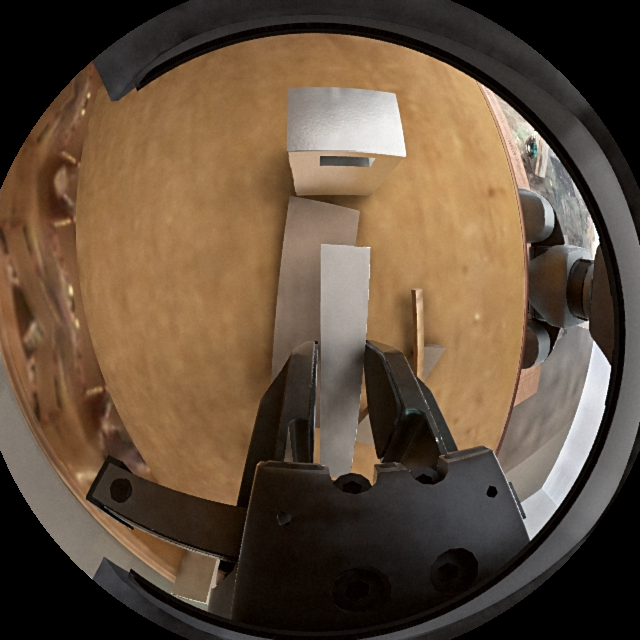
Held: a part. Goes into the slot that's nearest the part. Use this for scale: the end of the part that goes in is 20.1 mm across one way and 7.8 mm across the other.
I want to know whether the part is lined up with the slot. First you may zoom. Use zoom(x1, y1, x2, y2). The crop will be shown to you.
zoom(180, 80, 570, 470)
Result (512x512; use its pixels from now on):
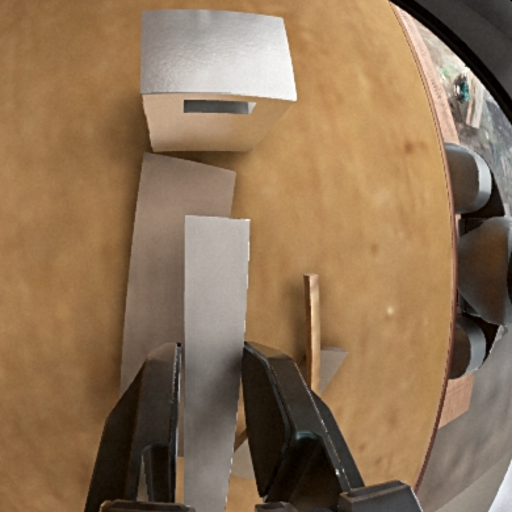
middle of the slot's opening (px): (218, 106)
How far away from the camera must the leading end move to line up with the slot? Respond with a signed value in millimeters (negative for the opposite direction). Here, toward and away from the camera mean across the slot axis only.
-4
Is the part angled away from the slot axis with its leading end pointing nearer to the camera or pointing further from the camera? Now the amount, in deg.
nearer, 0.5°
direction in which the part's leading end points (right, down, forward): [0.02, -0.97, -0.23]
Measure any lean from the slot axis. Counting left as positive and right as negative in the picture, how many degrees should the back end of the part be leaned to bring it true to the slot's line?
-3.2°
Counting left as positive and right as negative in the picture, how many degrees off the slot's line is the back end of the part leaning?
3.2°
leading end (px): (217, 217)
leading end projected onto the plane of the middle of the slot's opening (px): (213, 112)
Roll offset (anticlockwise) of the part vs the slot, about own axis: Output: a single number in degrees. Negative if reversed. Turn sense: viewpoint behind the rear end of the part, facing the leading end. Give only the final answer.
11.0
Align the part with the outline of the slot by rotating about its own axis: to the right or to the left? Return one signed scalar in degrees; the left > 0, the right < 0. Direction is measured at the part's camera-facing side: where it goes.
-11.0
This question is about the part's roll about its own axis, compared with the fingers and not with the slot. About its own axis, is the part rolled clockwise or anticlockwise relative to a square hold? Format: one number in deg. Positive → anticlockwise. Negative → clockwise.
8.2
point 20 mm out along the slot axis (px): (221, 164)
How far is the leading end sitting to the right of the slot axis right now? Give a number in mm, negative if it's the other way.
-2
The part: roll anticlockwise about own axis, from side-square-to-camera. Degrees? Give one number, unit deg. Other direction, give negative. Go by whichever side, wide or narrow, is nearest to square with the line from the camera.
3.0
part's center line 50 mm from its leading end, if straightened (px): (219, 367)
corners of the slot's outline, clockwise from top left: (183, 99), (256, 102), (249, 114), (182, 112)
